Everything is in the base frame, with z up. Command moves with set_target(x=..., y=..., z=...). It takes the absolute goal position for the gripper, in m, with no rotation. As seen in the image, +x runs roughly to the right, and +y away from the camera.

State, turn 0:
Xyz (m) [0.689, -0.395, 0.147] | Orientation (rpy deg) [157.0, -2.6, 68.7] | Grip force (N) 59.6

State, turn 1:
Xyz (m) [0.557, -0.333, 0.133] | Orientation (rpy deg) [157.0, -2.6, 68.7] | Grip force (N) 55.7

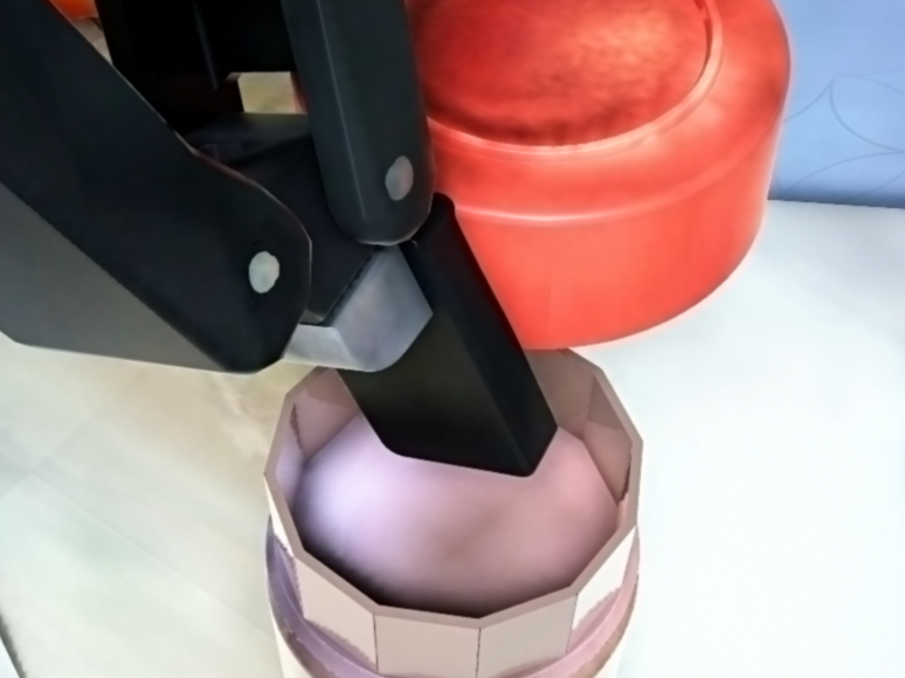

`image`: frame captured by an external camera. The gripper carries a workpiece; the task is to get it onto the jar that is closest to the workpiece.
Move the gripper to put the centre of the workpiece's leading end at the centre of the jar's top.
set_target(x=0.550, y=-0.355, z=0.102)
